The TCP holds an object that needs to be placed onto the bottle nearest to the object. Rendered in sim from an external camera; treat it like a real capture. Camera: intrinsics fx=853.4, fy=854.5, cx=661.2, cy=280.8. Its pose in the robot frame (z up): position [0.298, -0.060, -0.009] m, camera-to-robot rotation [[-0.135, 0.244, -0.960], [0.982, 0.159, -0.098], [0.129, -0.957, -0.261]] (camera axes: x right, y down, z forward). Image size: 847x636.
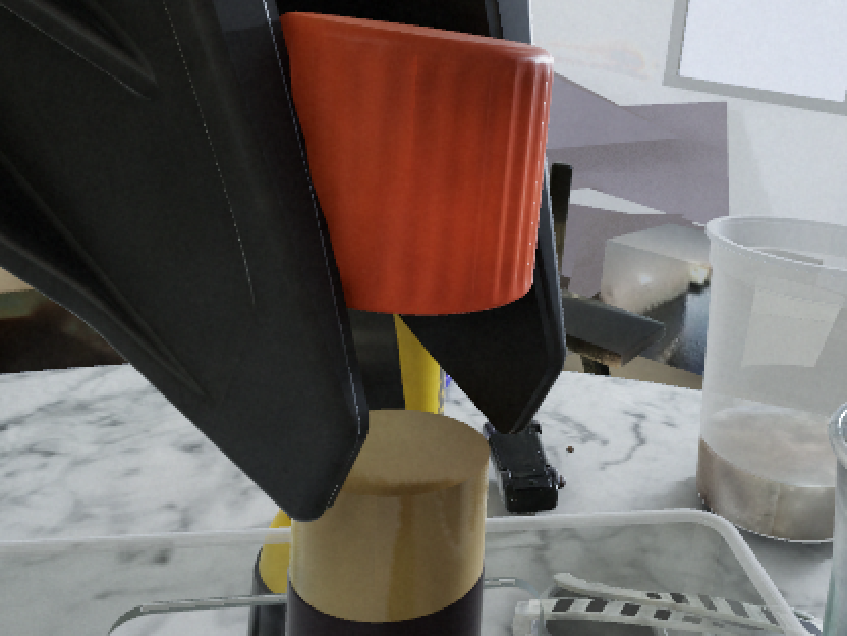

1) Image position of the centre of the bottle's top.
[394, 447]

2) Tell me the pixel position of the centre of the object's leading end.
[405, 271]

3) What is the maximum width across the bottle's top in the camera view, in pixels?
198 px

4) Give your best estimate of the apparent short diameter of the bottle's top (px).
88 px

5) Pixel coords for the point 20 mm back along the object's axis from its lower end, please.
[419, 53]

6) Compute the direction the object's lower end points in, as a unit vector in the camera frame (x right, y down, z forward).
[-0.15, 0.95, 0.28]

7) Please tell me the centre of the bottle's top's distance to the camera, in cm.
9.9 cm

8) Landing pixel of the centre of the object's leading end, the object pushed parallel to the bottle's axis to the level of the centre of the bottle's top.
[394, 483]

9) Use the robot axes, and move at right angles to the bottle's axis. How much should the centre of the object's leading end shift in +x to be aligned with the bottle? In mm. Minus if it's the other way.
-7.1

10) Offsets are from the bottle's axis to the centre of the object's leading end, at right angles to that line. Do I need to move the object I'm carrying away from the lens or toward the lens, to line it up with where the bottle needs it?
I need to move it away from the lens.

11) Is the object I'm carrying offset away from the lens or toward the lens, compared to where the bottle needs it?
It's offset toward the lens.

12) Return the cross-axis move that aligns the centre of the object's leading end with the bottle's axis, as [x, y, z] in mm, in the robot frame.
[-7.1, -3.2, 0.0]

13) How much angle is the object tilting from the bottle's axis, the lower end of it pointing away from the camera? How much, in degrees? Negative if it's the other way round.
1

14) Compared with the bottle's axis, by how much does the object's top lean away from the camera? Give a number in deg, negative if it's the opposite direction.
-1

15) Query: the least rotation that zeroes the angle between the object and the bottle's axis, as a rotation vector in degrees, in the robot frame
[1, -1, 0]

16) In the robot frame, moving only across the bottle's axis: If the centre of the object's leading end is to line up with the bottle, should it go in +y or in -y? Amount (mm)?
-y, 3.2 mm
